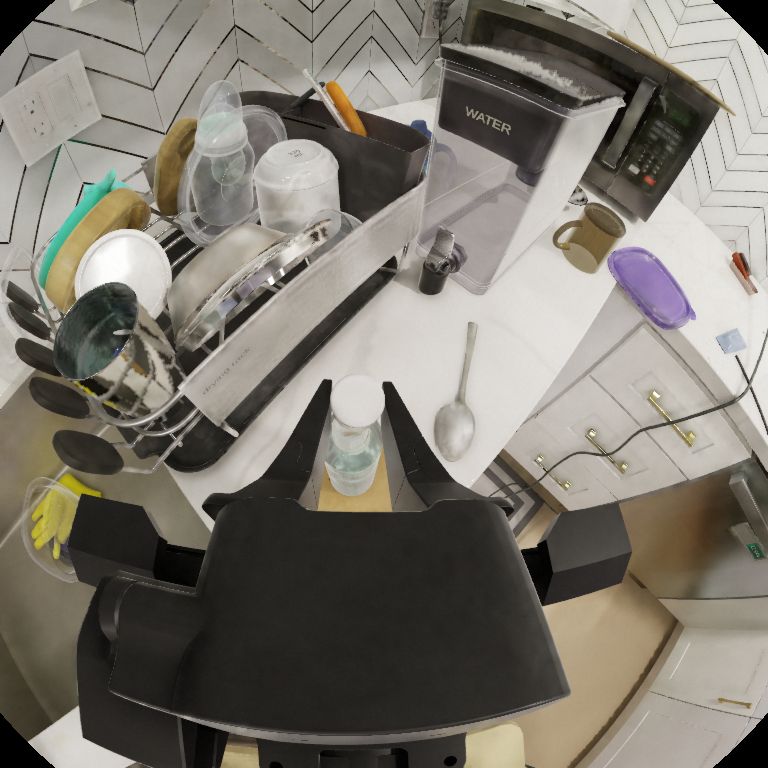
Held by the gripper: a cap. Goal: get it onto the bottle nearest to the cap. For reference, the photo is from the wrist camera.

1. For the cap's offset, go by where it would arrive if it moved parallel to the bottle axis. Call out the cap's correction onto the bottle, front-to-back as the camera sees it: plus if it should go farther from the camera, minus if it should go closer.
-5.0 mm

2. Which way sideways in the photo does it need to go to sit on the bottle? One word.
left

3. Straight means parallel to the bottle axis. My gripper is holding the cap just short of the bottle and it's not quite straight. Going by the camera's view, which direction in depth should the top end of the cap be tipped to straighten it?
Away from the camera

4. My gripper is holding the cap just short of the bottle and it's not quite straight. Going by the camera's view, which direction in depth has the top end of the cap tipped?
Toward the camera
